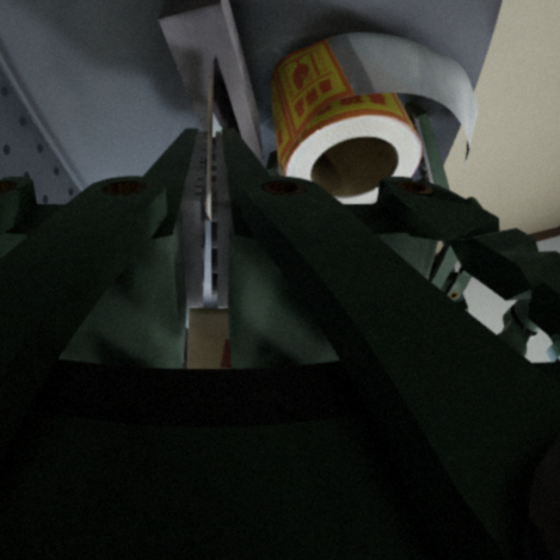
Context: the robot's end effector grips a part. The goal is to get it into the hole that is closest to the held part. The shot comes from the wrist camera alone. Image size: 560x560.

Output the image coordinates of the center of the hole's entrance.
(222, 109)

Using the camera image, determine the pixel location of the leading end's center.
(221, 111)

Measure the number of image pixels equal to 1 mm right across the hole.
2.3

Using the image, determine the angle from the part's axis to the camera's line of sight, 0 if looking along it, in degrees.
46

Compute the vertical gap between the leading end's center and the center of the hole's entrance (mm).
2.9

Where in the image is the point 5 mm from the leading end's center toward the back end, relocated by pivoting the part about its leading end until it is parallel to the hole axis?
(221, 118)

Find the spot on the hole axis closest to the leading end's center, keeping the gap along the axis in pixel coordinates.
(222, 114)

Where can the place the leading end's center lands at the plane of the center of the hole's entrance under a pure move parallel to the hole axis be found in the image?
(221, 106)

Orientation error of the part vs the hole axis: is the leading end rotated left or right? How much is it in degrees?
0°

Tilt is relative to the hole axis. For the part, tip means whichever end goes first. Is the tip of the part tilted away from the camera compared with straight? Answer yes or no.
no

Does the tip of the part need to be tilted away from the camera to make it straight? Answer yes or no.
yes

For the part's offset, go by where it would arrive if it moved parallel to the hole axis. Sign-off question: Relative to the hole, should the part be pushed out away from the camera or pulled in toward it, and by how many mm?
Out away from the camera, 1.6 mm
